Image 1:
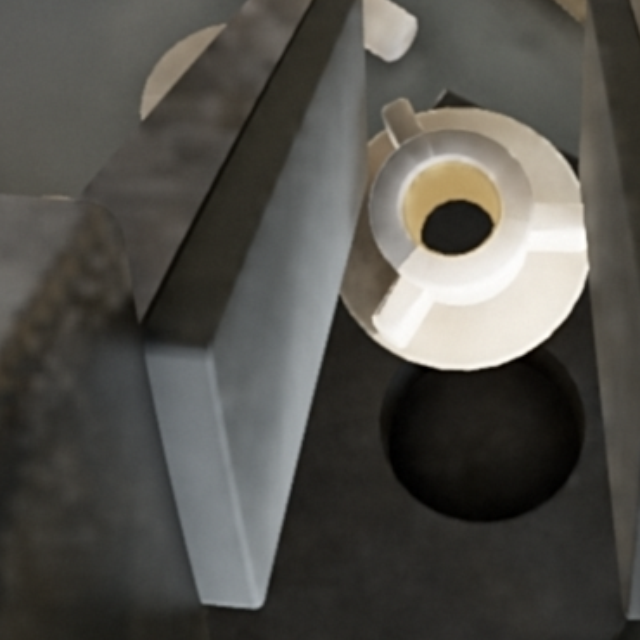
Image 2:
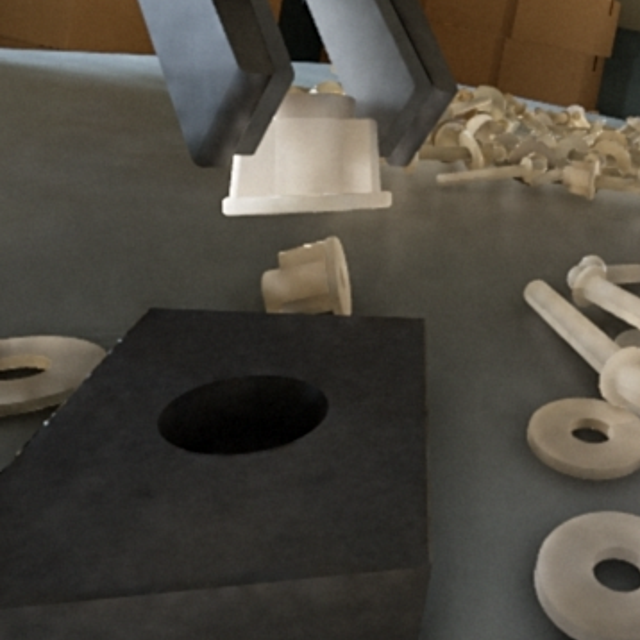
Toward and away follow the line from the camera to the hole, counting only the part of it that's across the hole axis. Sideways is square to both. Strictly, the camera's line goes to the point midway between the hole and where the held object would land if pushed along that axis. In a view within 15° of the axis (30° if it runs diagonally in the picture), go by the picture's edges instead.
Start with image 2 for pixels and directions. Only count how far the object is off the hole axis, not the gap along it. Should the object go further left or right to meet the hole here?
left
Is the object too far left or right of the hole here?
right
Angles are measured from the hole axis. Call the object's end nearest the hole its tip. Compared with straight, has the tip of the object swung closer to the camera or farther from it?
closer
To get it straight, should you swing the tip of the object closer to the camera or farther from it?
farther
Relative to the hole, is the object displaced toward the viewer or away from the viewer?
Toward the viewer
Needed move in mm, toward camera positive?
-6 mm
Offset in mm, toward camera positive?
6 mm
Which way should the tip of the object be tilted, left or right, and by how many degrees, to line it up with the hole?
Left, 7 degrees
